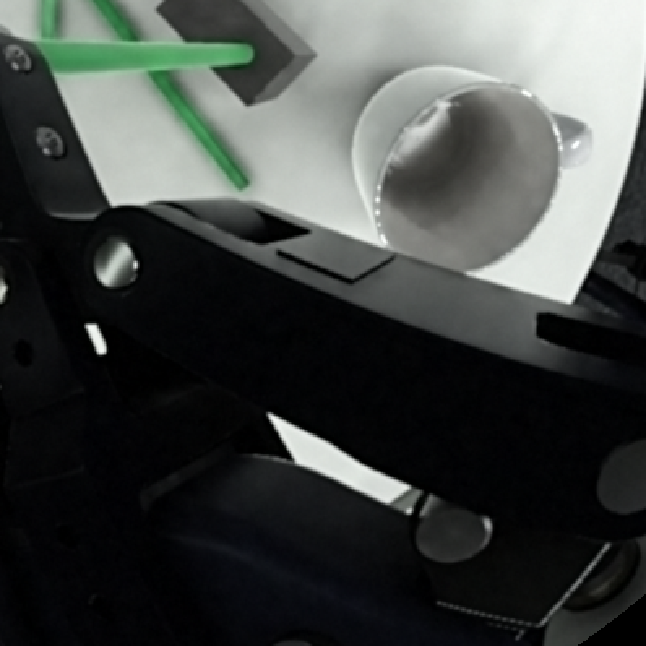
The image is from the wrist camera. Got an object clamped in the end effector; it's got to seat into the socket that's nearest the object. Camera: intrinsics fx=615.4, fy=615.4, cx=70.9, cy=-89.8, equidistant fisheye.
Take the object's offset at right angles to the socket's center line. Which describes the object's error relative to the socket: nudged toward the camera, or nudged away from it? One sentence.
It's nudged toward the camera.

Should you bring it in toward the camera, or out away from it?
Out away from it

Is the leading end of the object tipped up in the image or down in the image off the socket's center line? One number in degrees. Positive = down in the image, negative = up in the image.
-1

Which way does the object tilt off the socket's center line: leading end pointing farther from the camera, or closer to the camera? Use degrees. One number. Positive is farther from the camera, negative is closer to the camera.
-1
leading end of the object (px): (244,53)
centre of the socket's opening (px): (237,55)
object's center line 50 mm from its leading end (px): (198,55)
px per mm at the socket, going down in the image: 2.4
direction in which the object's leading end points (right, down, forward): [0.55, 0.20, 0.81]
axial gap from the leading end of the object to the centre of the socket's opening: 4 mm
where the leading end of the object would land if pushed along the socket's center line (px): (246,53)
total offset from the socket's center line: 4 mm
